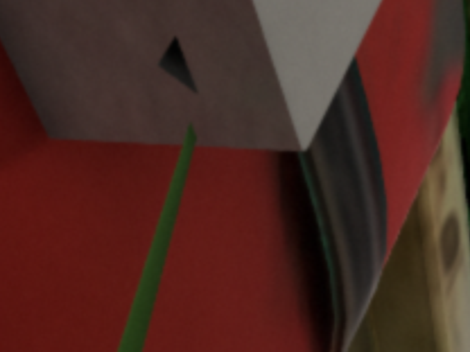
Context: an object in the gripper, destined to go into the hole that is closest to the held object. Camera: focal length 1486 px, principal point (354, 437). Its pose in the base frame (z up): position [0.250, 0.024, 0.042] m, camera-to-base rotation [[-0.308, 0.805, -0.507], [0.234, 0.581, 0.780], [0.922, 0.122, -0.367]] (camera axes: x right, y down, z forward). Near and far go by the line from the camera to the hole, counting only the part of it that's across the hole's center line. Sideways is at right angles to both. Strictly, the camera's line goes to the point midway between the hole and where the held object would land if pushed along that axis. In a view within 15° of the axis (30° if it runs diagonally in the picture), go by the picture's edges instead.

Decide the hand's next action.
Tilt the object's back end 9° to the left and 8° further from the camera, pivoting on its leading end. Shift the object 4.2 mm to the left and 1.9 mm nearer to the camera. Then slide it straight in.
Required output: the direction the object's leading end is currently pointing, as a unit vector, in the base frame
[-0.98, 0.05, -0.21]
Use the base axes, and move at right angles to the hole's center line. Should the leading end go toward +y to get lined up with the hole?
no
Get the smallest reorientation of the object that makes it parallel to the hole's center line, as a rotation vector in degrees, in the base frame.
[1, 12, 1]
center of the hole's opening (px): (172, 65)
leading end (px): (191, 129)
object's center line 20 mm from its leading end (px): (144, 290)
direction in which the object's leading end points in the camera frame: [0.12, -0.78, 0.61]
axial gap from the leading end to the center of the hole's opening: 3.5 mm
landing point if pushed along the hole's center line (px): (206, 103)
